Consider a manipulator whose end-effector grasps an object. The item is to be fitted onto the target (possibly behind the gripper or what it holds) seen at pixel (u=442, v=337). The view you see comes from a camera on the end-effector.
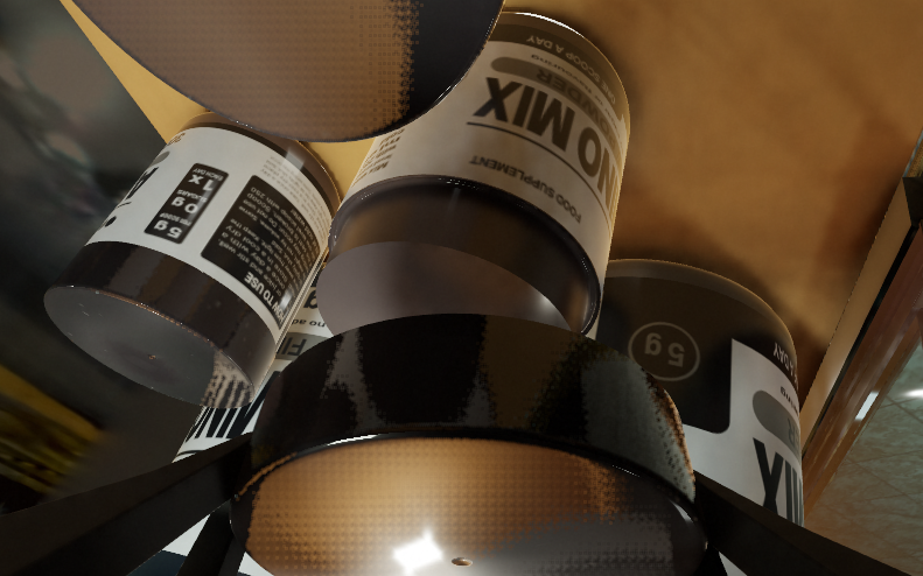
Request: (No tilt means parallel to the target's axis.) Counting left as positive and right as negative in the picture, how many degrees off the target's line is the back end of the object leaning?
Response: -10°
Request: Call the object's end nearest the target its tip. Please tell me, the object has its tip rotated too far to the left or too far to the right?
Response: Too far to the left.
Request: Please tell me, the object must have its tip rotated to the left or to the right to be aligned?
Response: To the right.
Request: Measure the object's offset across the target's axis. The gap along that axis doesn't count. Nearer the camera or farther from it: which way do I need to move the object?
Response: Farther from it.
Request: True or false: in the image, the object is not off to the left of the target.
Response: True
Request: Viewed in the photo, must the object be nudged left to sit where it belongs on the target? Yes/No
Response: Yes
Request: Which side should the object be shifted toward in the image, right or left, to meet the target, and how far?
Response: Left, 15 mm
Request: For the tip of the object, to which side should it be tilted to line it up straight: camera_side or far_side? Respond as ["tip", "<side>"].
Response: ["tip", "camera_side"]
